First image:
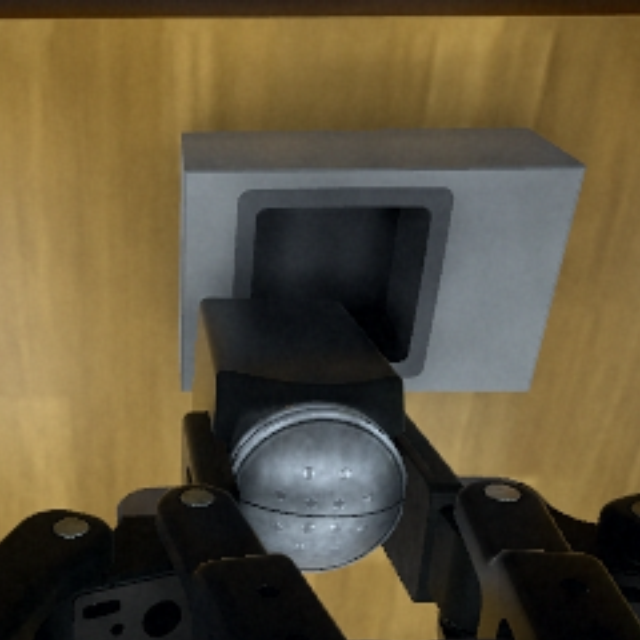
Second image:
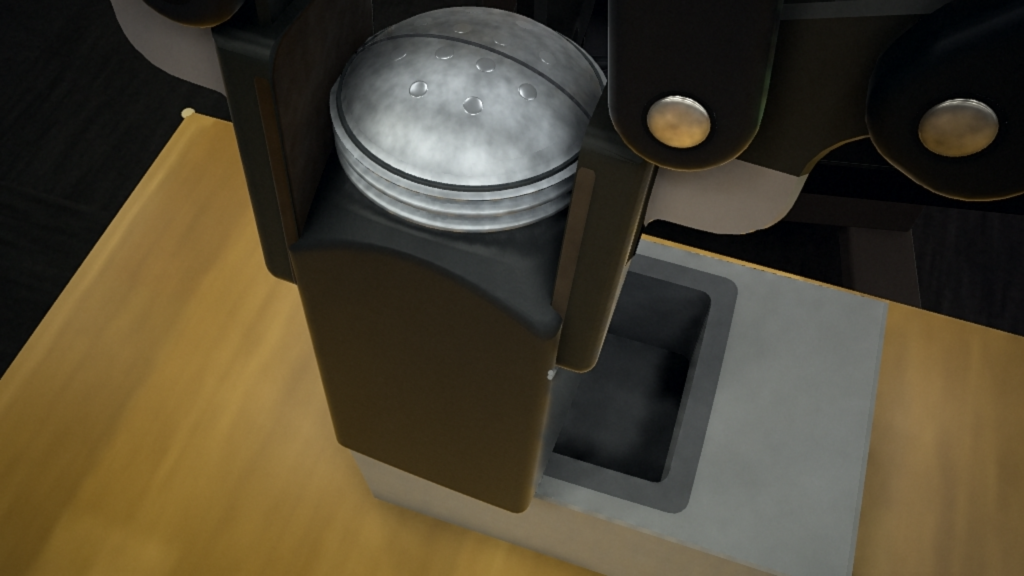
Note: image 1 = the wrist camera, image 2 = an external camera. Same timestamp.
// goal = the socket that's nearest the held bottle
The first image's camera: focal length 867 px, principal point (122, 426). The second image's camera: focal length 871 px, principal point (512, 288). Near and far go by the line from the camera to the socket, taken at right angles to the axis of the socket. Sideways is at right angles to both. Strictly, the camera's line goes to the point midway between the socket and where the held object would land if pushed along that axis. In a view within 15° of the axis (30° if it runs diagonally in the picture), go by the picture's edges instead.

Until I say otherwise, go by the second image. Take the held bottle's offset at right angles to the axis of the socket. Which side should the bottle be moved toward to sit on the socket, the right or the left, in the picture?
right
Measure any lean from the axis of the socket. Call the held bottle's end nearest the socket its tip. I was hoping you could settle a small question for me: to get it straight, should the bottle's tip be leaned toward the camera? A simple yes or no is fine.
No
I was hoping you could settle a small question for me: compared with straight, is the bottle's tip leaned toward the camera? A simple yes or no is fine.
Yes
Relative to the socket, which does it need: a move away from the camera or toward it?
away
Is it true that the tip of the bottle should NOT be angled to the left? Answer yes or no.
yes
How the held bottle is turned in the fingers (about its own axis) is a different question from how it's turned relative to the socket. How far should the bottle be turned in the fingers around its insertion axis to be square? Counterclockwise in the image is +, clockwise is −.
2°
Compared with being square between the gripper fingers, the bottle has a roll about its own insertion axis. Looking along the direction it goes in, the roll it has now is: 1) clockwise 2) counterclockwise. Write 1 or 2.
1
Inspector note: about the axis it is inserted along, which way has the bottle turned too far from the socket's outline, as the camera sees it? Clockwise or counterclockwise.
clockwise
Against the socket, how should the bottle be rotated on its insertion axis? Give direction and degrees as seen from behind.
Anticlockwise 3°
